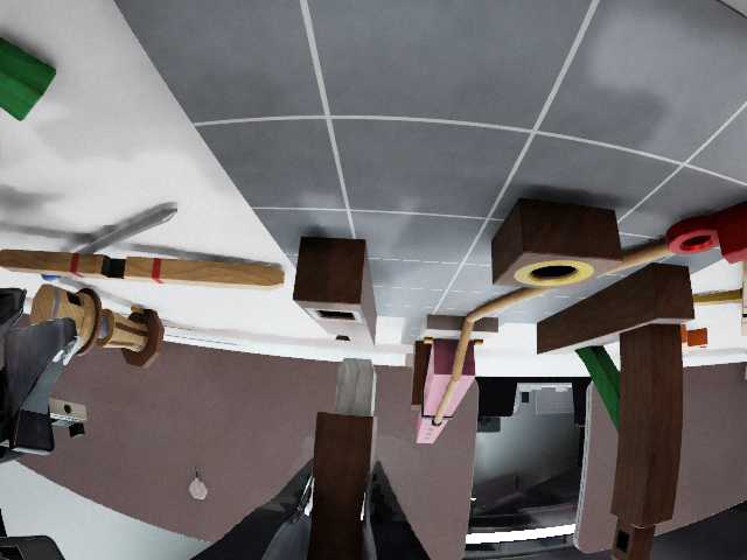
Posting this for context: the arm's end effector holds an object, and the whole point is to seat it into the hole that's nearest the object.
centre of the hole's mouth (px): (335, 315)
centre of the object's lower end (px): (359, 360)
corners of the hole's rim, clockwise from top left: (312, 309), (351, 312), (355, 321), (320, 318)
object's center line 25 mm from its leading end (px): (352, 445)
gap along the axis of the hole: 13.1 mm
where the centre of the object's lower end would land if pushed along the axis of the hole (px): (362, 317)
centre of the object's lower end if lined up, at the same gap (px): (331, 358)

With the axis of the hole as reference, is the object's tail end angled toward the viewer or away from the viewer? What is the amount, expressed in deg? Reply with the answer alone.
4° toward
